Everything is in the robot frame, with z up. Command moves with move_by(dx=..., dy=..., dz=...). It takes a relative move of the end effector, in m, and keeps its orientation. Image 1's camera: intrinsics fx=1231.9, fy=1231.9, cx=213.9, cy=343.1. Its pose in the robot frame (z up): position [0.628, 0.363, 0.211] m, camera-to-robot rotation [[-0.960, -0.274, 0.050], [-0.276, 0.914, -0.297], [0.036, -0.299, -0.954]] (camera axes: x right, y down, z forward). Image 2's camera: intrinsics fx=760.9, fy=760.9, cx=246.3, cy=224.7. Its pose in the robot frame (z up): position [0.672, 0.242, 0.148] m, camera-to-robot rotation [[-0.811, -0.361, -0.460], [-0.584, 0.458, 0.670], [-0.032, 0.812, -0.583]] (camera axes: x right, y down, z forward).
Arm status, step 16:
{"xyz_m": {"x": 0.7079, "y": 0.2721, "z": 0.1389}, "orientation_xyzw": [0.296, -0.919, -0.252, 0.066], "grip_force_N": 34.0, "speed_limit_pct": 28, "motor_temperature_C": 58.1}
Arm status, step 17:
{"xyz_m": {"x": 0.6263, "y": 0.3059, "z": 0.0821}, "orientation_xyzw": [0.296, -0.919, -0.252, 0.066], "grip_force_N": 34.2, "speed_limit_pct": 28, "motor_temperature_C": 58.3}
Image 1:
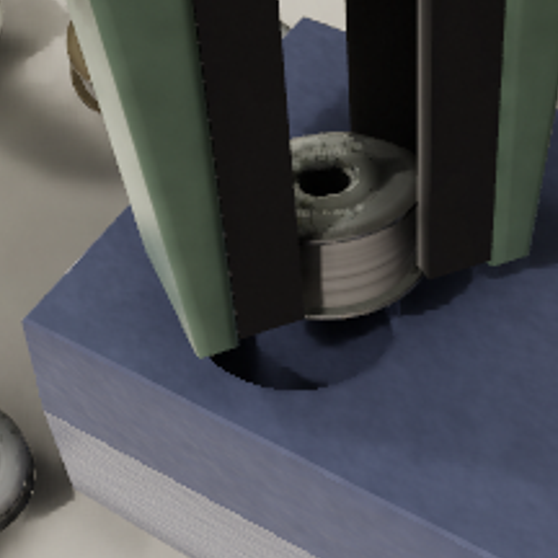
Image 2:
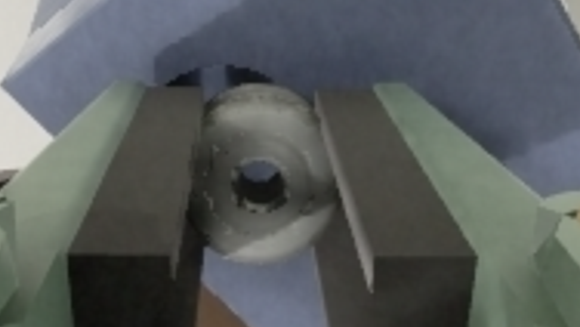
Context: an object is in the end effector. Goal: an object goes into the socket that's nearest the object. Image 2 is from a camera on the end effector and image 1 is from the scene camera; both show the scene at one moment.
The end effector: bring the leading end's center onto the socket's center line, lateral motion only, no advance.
move_by(dx=0.0040, dy=0.0031, dz=0.0004)
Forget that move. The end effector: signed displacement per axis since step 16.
{"x": -0.0816, "y": 0.0338, "z": -0.0568}
